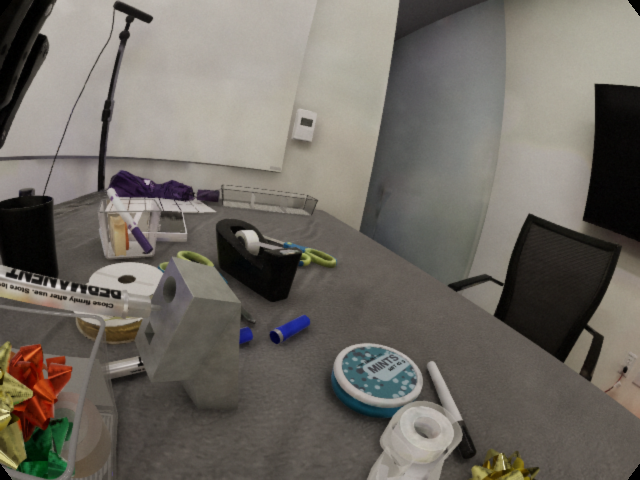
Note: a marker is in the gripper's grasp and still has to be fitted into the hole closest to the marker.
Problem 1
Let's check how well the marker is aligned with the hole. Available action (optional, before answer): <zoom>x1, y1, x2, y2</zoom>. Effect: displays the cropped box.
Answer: <zoom>100, 240, 210, 350</zoom>
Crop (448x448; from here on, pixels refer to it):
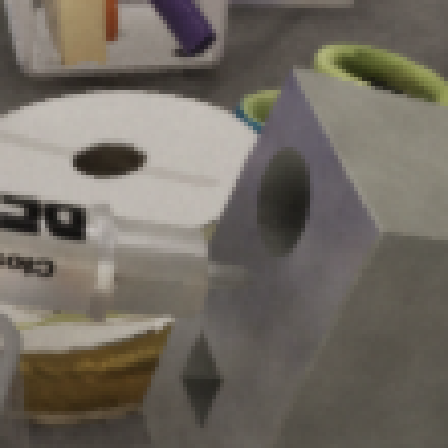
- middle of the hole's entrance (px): (282, 202)
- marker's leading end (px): (250, 279)
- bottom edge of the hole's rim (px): (276, 257)
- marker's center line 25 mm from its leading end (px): (69, 257)
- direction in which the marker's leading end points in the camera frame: [0.54, 0.23, 0.81]
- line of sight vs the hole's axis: 61°
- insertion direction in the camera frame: [0.48, 0.26, 0.84]
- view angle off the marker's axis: 66°
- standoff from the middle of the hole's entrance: 0.0019 m
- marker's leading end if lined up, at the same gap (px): (270, 199)
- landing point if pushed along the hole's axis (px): (263, 280)
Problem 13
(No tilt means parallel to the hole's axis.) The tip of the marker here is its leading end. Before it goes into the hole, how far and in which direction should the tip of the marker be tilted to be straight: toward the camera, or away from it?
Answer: 4° away from the camera
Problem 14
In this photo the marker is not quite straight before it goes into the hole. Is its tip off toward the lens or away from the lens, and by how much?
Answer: Toward the lens, 4°
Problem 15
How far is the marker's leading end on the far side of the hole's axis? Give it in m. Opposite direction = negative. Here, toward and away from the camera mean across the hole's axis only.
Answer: 0.0032
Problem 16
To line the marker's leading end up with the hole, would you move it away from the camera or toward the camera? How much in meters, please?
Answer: toward, 0.0032 m
